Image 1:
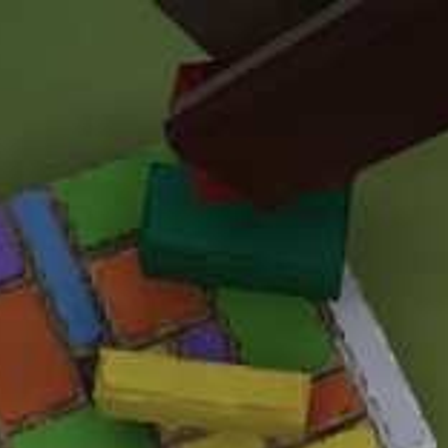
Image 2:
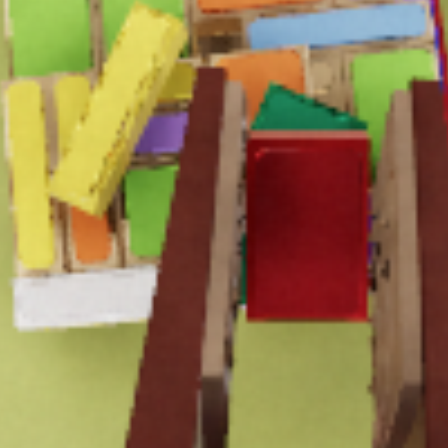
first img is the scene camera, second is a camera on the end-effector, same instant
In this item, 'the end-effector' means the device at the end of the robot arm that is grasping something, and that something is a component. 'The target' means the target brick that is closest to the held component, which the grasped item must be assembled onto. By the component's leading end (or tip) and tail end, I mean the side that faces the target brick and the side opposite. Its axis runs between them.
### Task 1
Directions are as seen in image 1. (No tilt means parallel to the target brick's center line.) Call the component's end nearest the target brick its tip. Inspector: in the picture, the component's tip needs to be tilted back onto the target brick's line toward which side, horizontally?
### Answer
Right

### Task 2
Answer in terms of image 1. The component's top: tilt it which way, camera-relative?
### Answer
Toward the camera.

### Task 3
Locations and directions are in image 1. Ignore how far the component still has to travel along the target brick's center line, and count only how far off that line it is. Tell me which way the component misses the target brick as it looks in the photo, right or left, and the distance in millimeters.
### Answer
Right, 2 millimeters

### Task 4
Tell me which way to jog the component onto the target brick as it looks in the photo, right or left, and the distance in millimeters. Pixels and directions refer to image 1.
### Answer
Left, 2 millimeters

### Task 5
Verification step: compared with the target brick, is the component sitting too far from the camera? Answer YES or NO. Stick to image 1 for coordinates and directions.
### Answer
YES

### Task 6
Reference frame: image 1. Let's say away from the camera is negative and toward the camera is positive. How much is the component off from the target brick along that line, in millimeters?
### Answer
-5 mm

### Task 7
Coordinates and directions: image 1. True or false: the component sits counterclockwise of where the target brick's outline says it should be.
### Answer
True.

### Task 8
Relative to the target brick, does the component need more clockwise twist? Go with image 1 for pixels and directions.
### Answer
Yes.

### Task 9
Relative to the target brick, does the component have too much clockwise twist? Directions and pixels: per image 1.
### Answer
No.
